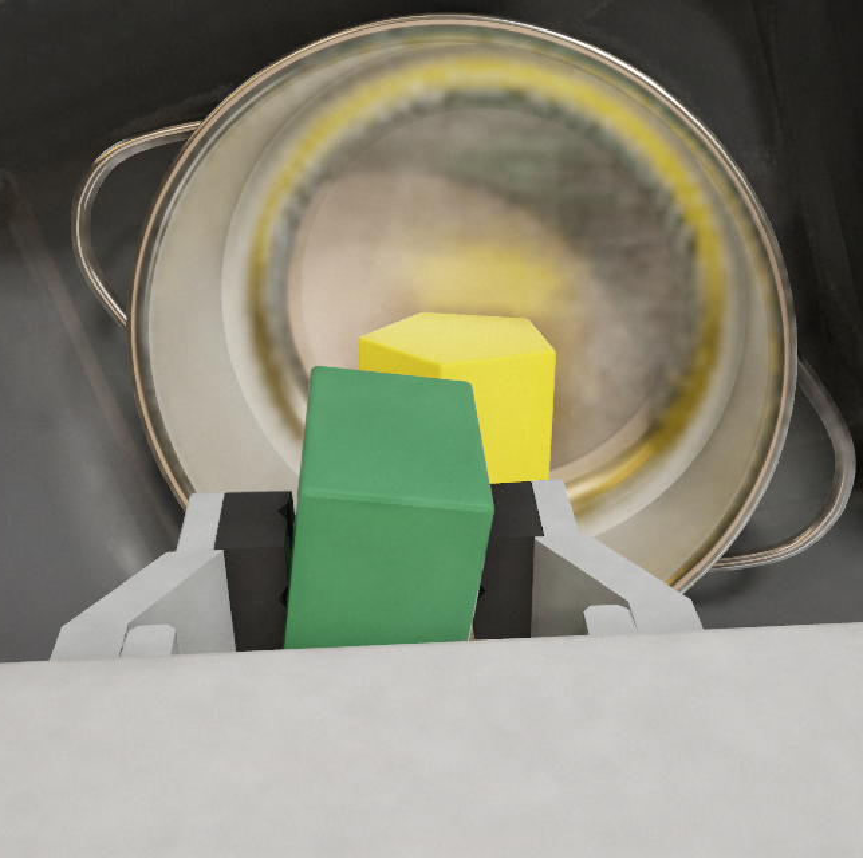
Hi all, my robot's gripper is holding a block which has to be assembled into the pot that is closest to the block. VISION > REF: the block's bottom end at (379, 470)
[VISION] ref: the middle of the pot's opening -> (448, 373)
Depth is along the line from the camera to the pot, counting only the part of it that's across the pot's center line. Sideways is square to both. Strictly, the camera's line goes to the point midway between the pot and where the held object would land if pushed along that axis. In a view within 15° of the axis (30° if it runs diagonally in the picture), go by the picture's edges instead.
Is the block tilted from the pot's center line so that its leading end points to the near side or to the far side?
near side
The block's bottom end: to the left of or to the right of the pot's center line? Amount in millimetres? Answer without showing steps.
2.5 mm left
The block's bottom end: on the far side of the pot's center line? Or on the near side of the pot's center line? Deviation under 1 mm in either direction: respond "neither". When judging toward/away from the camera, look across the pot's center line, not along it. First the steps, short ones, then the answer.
Leading end at (379, 470), pot at (448, 373)
Gap along the axis ≈ 20.9 mm
Pushed straight in, it lands at (403, 427)
Its miss has a component of 68.9 px to the far side
Scale that way ≈ 5.13 px/mm
Offset = 68.9 / 5.13 = 13.4 mm
Answer: far side
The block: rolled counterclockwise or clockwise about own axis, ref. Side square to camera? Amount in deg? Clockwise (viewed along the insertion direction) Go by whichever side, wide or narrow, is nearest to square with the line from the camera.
8° clockwise
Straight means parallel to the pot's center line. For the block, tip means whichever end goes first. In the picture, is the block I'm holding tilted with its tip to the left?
Yes
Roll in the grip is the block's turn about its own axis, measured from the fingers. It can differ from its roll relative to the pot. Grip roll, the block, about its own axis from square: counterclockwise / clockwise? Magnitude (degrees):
9° clockwise
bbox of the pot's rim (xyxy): [143, 34, 777, 652]
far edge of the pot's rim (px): (316, 613)
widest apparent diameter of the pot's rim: 644 px
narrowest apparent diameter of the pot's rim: 605 px
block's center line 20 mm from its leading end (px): (380, 538)
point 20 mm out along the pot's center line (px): (429, 410)
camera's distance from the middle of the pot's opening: 20.3 cm
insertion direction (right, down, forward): [0.15, -0.34, 0.93]
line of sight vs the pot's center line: 19°
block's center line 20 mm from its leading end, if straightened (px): (351, 520)
